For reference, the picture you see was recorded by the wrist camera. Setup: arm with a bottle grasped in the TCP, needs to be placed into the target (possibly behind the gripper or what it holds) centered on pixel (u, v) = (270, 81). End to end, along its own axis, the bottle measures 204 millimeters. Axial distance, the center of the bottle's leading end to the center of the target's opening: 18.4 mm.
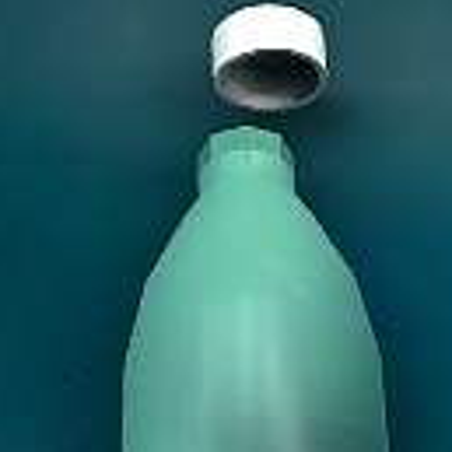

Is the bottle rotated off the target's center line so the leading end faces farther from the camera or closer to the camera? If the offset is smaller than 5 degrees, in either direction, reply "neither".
Farther
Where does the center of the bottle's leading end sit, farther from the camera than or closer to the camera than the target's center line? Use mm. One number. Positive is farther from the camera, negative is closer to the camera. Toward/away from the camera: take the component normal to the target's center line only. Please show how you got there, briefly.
Leading end at (245, 156), target at (270, 81)
Gap along the axis ≈ 18.4 mm
Pushed straight in, it lands at (242, 98)
Its miss has a component of 16.3 px farther from the camera
Scale that way ≈ 2.04 px/mm
Offset = 16.3 / 2.04 = 8.0 mm
Answer: 8.0
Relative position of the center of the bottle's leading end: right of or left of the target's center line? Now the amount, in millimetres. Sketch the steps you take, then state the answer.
Leading end at (245, 156), target at (270, 81)
Gap along the axis ≈ 18.4 mm
Pushed straight in, it lands at (242, 98)
Its miss has a component of 28.7 px left
Scale that way ≈ 3.7 px/mm
Offset = 28.7 / 3.7 = 7.8 mm
Answer: 7.8 mm left
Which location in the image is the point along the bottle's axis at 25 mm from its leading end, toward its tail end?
(248, 233)
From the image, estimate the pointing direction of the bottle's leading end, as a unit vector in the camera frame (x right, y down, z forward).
[0.02, -0.88, 0.47]
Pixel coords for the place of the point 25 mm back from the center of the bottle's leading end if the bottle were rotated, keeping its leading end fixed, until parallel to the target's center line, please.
(248, 240)
